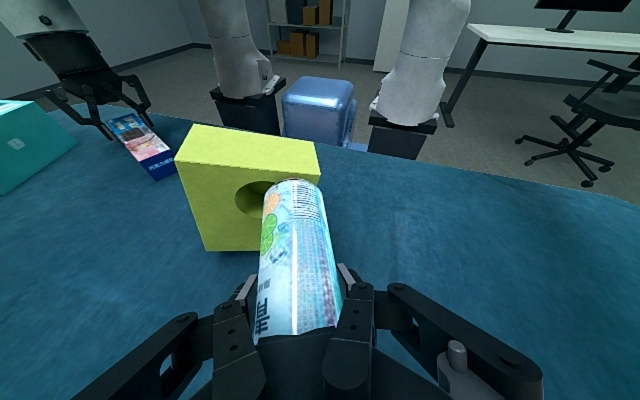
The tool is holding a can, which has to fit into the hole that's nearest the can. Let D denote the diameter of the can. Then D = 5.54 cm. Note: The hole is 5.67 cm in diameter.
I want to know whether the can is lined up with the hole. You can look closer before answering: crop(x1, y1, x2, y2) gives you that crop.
crop(140, 110, 390, 360)
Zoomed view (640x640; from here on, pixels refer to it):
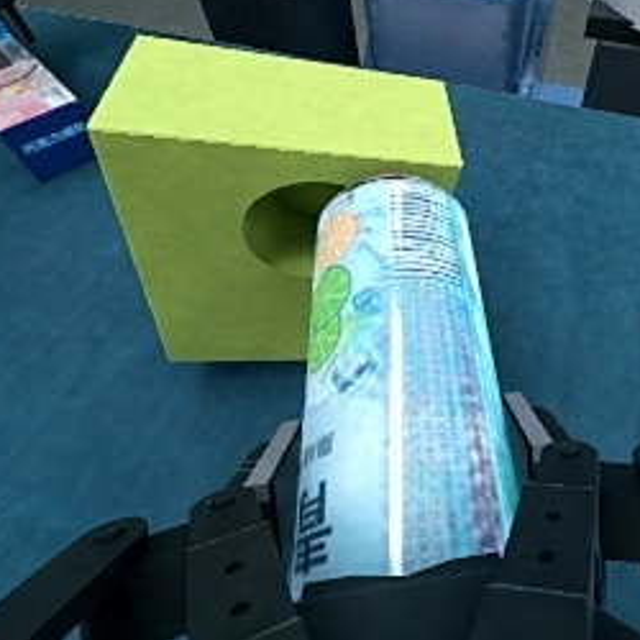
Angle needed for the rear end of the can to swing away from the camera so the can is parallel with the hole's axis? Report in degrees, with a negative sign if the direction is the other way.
-1
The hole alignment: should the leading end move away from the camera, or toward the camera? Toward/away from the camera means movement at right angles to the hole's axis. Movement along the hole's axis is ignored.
away
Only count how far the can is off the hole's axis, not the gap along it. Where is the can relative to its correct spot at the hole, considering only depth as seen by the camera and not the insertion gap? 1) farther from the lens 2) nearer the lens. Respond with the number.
2
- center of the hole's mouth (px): (320, 235)
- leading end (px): (393, 221)
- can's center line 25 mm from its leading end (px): (396, 274)
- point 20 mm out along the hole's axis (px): (318, 276)
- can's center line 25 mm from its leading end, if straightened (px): (397, 274)
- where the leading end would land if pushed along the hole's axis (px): (393, 216)
